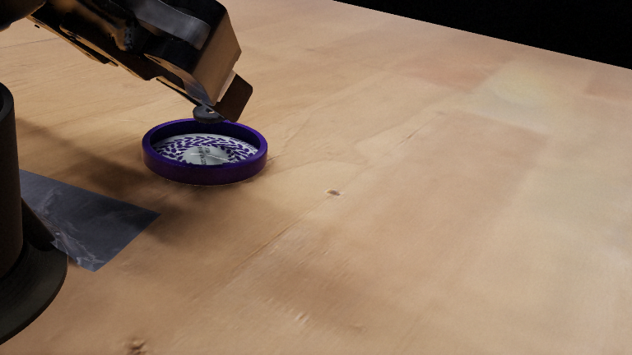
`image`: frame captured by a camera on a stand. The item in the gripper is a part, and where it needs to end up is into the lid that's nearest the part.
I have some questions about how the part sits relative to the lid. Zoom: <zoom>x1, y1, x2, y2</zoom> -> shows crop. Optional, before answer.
<zoom>110, 50, 330, 270</zoom>
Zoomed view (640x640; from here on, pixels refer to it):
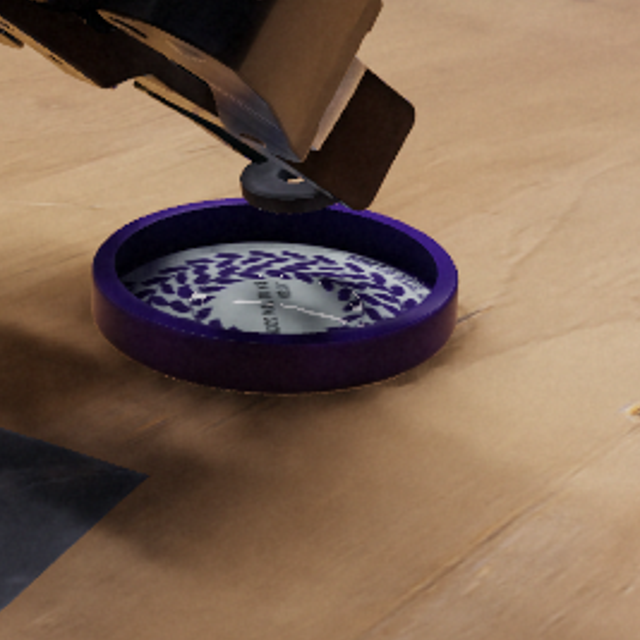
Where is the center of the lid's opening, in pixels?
[278, 264]
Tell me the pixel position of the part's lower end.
[298, 187]
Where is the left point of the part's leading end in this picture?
[240, 191]
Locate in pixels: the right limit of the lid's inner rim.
[437, 272]
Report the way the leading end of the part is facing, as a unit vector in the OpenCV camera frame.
[0.01, 0.83, 0.55]
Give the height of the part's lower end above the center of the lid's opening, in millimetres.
14 mm
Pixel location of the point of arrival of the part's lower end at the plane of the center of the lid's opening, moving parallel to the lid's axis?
[295, 257]
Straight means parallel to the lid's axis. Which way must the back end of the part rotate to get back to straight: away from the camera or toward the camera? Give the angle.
Away from the camera, 5.1°
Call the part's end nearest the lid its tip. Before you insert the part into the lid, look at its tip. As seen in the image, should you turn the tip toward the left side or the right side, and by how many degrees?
The left side, 7.8 degrees
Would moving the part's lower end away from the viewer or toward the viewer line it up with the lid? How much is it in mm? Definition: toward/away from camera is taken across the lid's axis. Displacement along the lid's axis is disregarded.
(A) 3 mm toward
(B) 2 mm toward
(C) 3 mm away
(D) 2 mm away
A
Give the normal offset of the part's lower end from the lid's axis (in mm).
5 mm
